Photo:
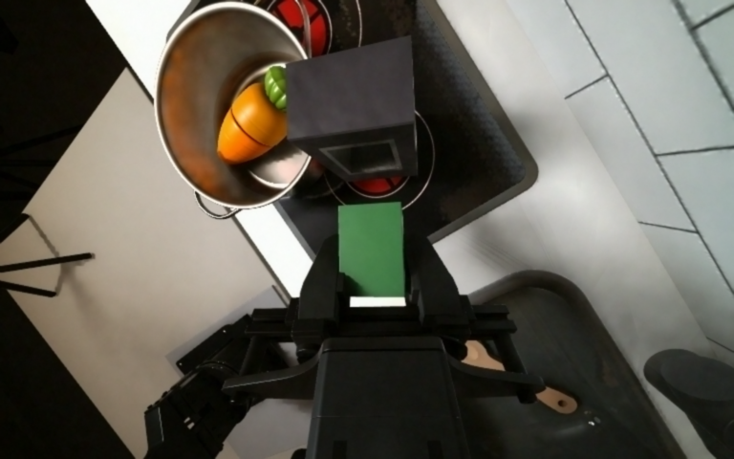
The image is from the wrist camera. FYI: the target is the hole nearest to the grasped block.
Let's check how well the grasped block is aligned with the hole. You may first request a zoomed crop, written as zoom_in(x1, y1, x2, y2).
zoom_in(250, 70, 480, 300)
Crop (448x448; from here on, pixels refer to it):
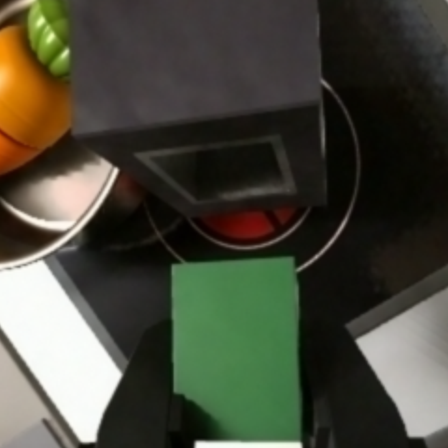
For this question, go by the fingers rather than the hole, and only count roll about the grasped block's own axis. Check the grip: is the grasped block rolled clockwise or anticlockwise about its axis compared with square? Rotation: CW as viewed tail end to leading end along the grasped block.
Anticlockwise
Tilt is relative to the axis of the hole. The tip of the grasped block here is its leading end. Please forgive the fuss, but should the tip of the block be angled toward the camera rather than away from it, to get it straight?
Yes
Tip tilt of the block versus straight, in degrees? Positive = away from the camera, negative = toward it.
+4.6°
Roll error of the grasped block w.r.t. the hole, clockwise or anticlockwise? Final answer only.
Clockwise
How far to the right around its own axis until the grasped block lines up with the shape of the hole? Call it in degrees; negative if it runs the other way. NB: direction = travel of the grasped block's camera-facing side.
-3.5
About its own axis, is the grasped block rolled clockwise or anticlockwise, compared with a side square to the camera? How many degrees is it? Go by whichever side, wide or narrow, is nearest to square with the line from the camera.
7.6° anticlockwise
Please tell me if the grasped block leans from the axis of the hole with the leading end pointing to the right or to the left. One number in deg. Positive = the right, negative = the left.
0.5
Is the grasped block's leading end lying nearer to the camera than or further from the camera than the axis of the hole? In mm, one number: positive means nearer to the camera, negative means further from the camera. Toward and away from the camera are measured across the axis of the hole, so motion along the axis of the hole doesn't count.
0.7
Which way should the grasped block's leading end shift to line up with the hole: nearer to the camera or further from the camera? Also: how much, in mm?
0.7 mm further
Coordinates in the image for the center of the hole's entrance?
x=227, y=176
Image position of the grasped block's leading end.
x=243, y=275
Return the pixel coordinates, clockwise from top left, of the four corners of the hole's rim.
x=148, y=157, x=270, y=141, x=288, y=191, x=197, y=200
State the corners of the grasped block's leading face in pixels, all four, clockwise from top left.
x=171, y=263, x=294, y=256, x=297, y=284, x=207, y=289
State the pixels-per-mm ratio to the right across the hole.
3.9
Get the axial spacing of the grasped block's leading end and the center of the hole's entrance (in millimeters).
25.5
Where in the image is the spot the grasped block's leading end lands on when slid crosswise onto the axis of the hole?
x=231, y=276
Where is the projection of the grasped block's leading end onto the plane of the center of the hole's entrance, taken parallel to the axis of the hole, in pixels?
x=239, y=175
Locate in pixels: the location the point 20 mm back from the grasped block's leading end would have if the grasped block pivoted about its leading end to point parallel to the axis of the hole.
x=246, y=354
